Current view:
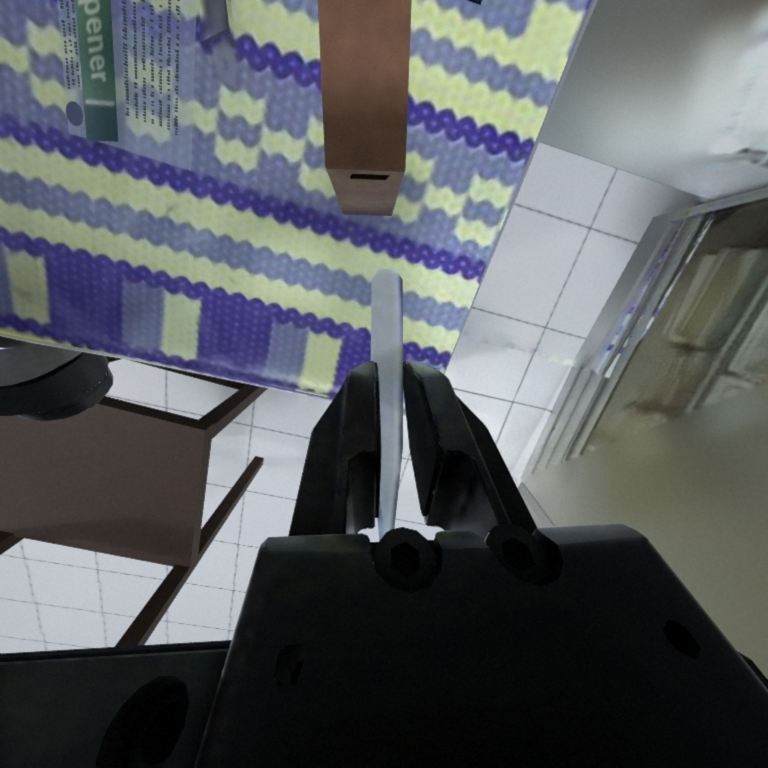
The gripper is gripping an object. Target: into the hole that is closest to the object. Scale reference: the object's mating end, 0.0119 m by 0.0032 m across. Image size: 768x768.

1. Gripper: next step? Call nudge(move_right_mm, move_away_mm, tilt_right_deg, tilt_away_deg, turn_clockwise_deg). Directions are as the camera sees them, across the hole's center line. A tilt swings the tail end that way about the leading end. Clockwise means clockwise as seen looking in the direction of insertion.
nudge(-6.4, 6.9, -1, 10, 2)

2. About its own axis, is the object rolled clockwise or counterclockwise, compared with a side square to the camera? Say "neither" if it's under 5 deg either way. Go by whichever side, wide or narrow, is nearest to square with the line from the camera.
neither
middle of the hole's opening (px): [369, 177]
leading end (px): [387, 269]
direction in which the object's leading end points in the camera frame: [0.00, -0.99, -0.17]
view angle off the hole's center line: 72 deg
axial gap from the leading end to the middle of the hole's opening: 29.1 mm
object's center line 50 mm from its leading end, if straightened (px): [384, 400]
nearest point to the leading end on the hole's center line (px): [369, 270]
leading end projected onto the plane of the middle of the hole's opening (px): [389, 169]
